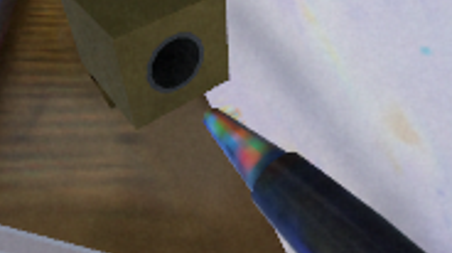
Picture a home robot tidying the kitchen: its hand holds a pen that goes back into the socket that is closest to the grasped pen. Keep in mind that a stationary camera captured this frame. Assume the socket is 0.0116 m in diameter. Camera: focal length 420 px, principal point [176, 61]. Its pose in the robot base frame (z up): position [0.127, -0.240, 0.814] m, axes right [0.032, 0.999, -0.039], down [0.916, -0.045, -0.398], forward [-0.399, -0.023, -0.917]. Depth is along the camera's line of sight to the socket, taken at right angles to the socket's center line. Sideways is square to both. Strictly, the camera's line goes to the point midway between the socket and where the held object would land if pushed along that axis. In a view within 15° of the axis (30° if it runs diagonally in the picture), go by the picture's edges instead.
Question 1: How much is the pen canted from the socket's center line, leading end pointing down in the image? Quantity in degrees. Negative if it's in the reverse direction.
0

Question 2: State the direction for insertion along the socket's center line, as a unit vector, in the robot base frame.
[-0.73, -0.53, -0.43]

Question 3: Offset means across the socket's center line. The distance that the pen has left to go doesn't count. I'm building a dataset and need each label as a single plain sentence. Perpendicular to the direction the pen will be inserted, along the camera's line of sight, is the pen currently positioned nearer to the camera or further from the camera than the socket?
It is positioned further from the camera.

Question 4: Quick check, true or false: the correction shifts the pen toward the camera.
True

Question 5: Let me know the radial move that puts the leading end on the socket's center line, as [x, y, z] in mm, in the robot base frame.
[-2.4, 0.6, 3.3]
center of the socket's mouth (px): [176, 63]
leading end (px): [206, 111]
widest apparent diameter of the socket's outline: 58 px
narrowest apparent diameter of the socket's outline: 40 px
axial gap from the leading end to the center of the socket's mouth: 0.0112 m
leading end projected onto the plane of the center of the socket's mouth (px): [174, 81]
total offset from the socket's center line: 0.0042 m
